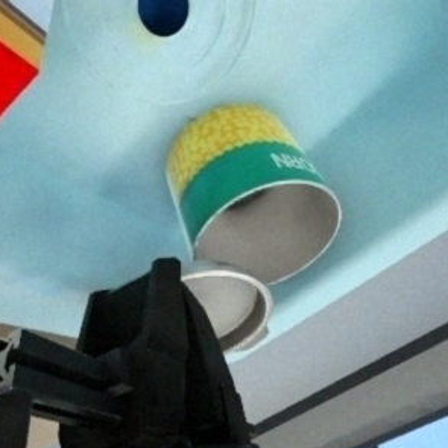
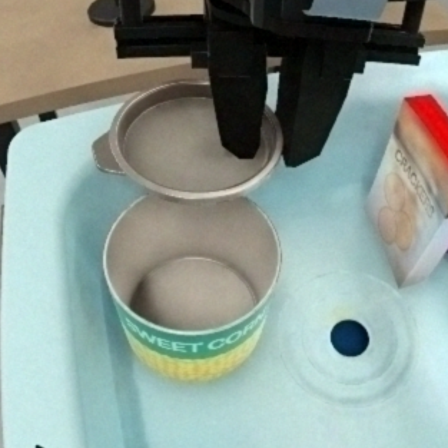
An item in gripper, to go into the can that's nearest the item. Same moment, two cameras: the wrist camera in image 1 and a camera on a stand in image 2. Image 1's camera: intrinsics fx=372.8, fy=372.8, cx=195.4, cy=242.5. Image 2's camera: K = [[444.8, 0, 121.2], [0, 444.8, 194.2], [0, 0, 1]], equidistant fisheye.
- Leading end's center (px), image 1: (189, 307)
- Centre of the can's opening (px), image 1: (267, 243)
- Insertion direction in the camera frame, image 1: [-0.24, -0.72, 0.65]
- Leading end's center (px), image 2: (196, 147)
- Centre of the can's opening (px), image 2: (191, 250)
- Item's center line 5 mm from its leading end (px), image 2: (196, 137)
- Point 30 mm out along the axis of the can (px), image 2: (189, 192)
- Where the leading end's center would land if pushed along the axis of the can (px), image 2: (196, 166)
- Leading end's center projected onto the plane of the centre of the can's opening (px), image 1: (184, 286)
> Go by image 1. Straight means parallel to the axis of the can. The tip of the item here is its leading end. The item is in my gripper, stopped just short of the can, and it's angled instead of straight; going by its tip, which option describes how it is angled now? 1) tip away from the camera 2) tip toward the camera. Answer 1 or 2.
1
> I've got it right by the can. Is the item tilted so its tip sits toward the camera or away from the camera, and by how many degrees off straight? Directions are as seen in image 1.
Tip away from the camera, 3°
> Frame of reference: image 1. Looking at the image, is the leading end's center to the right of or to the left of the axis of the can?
Left
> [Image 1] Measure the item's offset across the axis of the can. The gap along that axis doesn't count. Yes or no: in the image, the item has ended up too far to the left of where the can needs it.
Yes
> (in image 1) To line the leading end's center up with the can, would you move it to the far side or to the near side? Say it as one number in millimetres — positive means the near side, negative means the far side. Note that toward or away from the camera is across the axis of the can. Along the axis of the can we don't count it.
7.9
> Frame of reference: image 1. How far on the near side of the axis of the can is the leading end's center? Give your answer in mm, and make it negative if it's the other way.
-7.9
